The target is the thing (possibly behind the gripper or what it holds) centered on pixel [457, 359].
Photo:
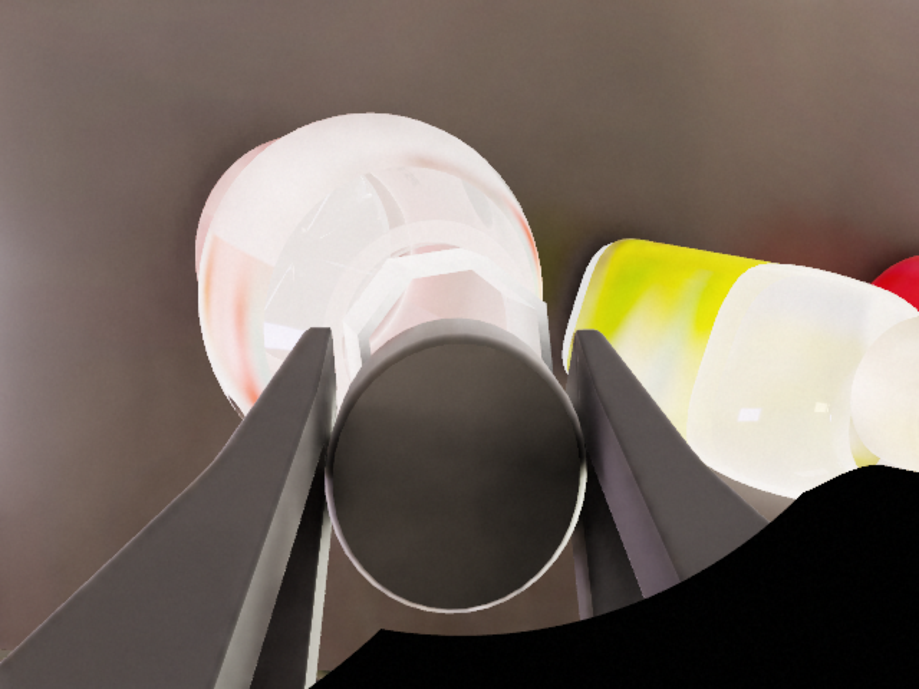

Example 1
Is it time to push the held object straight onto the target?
No. Swing the held object's tail end 13° to the right and 3° toward the bottom of the picture, pivoting on its leading end. Move the held object 0.21 cm to the right and 1.03 cm toward the top of the picture. Then slide it straight on.

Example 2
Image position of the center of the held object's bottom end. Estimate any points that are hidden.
x=452, y=446

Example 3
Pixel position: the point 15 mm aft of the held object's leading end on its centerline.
x=456, y=478

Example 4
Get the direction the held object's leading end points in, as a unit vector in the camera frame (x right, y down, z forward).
[-0.04, -0.13, 0.99]

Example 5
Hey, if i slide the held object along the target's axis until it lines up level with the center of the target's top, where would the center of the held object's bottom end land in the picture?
x=442, y=436

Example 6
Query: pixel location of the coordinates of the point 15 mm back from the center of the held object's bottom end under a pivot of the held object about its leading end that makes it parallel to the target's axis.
x=486, y=482

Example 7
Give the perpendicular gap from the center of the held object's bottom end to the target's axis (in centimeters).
1.05 cm
